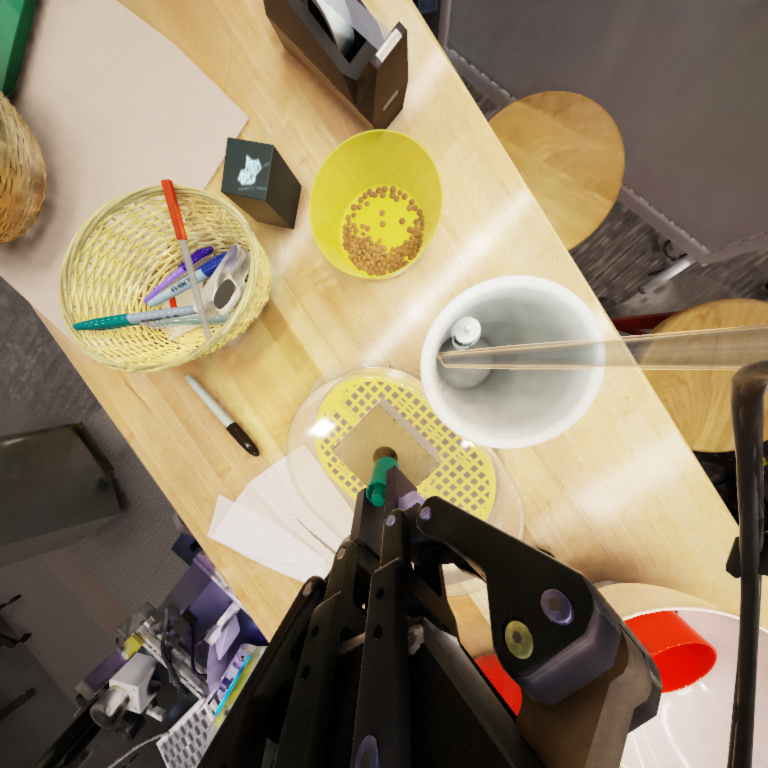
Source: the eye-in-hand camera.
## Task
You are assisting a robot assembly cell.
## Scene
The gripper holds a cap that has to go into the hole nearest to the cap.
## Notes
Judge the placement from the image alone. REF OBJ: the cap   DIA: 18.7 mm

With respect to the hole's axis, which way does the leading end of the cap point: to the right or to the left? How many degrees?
0°
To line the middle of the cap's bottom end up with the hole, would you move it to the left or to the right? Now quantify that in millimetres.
3.4 mm left
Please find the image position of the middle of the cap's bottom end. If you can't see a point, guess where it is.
(386, 468)
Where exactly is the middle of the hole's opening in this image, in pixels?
(385, 458)
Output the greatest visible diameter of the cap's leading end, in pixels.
26
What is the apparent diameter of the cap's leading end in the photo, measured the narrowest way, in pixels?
24
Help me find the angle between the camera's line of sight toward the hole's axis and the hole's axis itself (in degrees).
26
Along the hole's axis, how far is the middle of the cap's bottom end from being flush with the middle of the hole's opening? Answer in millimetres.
15.6 mm
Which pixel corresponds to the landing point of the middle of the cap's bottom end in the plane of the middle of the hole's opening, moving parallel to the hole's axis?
(389, 459)
